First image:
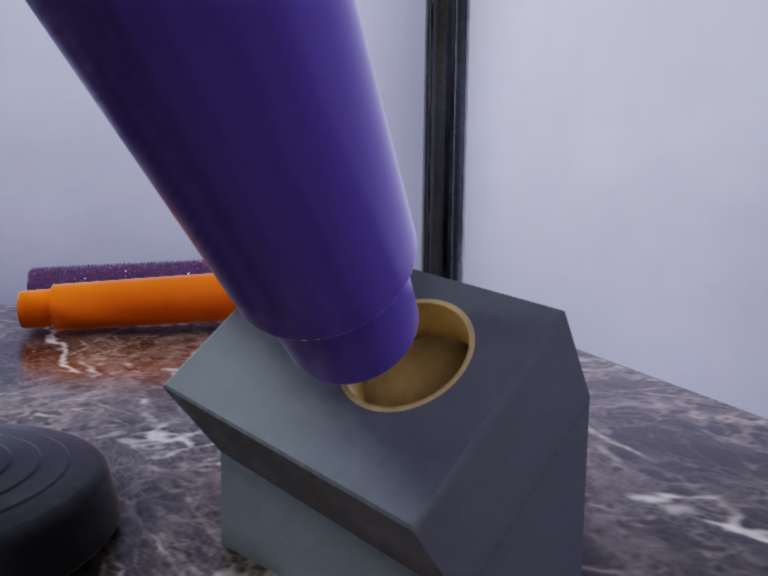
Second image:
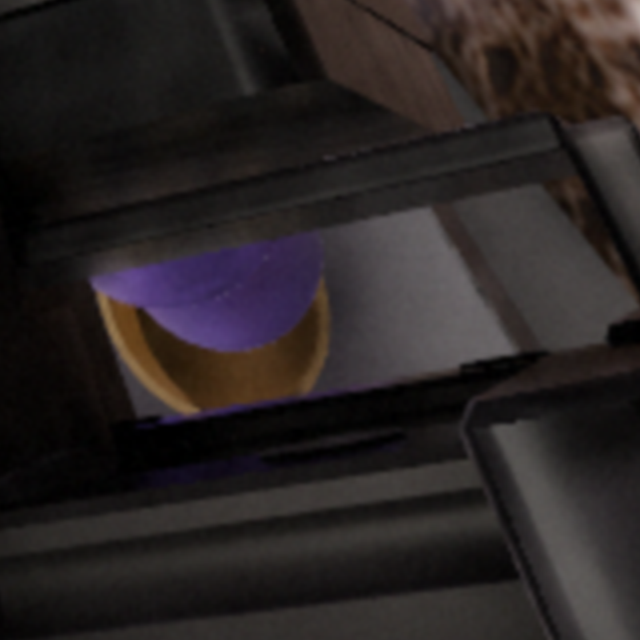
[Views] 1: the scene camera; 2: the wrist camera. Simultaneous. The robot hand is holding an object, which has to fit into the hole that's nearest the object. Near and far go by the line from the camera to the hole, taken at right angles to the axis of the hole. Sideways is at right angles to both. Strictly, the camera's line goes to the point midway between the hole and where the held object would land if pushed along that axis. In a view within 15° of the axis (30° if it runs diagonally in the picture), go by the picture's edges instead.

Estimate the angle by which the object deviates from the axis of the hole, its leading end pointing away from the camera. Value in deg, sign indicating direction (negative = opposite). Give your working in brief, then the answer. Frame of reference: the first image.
If it were straight, the object would be seen about 49° from end-on
It's seen about 36° from end-on
Its back end leans 49 - 36 = 13° nearer to the camera, so its leading end points further from the camera
So: 13
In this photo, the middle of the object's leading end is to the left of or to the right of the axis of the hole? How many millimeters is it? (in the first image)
left, 6.3 mm
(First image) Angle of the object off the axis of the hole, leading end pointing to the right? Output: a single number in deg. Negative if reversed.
-4
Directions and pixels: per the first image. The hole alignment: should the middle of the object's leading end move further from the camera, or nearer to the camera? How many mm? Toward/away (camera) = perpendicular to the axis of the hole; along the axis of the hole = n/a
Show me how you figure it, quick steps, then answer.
The first image: leading end at (353, 327), hole at (405, 352)
The second image: leading end at (219, 241), hole at (207, 290)
Let g be the gap along the axis, d the offset away from the first image's camera, and s the offset to the right in the first image
s ≈ -6.3 mm
In the first image it looks 8.3 mm out along the axis: 0.71 g + 0.7 d + 0.02 s = 8.3
In the second image it looks -5.7 mm across the axis (down is positive): 0.96 d + 0.27 s = -5.7
Solving: g = 16.0 mm, d = -4.2 mm
So: further, 4.2 mm
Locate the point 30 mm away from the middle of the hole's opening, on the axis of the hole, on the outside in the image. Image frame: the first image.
(347, 243)
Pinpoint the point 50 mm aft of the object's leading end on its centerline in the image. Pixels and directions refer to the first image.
(259, 119)
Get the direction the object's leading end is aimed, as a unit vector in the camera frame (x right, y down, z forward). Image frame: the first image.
[0.21, 0.57, 0.79]
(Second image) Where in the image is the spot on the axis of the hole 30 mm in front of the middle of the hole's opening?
(127, 251)
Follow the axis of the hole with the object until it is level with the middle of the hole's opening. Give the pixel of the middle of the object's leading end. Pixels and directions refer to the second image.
(257, 263)
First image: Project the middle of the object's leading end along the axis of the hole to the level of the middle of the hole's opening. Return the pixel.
(384, 380)
